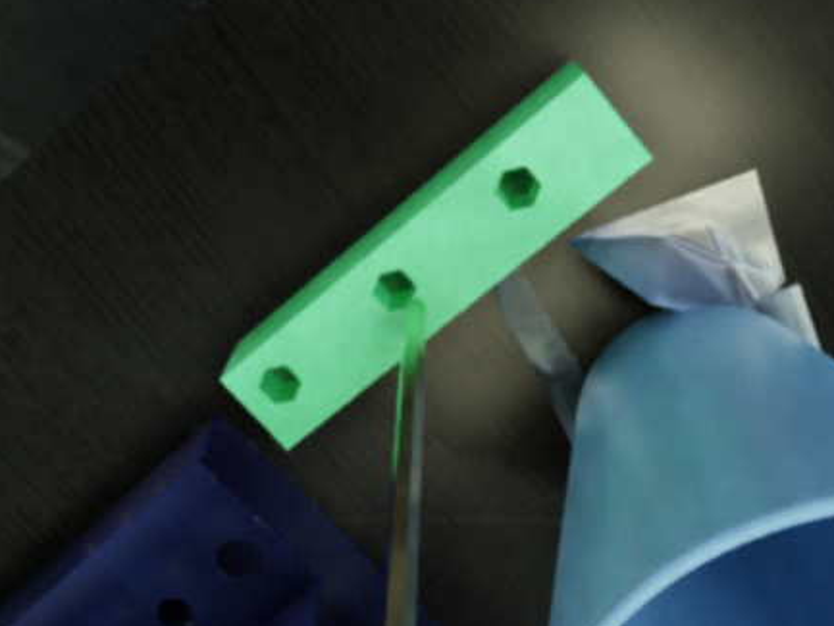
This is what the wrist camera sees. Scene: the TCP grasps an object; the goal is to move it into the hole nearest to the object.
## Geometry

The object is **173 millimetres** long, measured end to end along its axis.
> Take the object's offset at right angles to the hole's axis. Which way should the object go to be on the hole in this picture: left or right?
left
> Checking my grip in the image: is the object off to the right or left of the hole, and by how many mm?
Right, 4.7 mm
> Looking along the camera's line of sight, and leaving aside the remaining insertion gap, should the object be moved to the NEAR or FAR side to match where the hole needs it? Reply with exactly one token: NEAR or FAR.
NEAR
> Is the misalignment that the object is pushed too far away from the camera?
Yes
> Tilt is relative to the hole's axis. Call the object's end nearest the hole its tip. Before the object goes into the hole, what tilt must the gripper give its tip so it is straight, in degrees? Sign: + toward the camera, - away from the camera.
-5°
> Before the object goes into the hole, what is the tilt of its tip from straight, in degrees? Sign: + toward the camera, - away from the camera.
+5°
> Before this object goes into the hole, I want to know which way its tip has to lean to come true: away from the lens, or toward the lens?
Away from the lens
